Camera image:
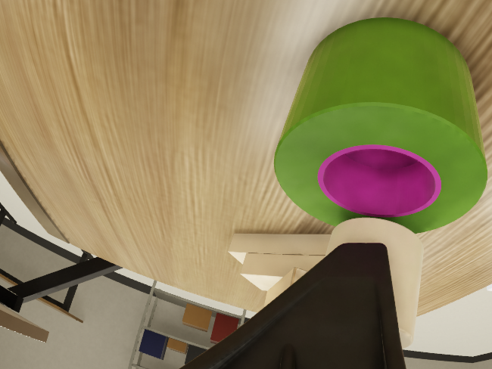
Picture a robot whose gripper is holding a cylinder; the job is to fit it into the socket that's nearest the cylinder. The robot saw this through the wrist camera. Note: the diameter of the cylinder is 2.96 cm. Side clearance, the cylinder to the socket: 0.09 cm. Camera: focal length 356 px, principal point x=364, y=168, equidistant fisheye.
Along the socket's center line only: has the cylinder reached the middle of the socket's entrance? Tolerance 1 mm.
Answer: no

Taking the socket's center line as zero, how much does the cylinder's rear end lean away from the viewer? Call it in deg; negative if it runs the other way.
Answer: -6.0

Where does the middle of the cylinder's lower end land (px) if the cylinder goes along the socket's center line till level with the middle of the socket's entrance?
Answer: x=379, y=224

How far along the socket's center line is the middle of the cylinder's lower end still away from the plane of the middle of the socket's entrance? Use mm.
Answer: 8 mm

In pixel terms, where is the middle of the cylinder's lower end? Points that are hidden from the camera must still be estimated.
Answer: x=377, y=244

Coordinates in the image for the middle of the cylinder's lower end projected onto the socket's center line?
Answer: x=377, y=208

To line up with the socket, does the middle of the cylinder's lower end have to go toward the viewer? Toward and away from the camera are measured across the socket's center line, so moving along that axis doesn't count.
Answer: yes

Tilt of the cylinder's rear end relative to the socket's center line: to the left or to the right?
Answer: left

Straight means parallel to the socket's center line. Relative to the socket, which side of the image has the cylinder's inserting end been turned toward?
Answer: Right

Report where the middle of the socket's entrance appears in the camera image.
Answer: x=379, y=185

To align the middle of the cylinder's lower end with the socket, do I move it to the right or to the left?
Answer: left

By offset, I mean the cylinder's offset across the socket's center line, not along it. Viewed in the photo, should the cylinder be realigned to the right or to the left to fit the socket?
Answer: Left

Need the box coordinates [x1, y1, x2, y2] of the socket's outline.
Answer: [323, 149, 435, 214]

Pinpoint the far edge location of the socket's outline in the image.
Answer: x=376, y=214

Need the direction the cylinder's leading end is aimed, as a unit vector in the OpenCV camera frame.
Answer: [0.18, -0.70, 0.69]

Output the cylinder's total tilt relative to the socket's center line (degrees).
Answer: 7.7°

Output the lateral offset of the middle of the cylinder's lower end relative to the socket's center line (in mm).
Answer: 21 mm
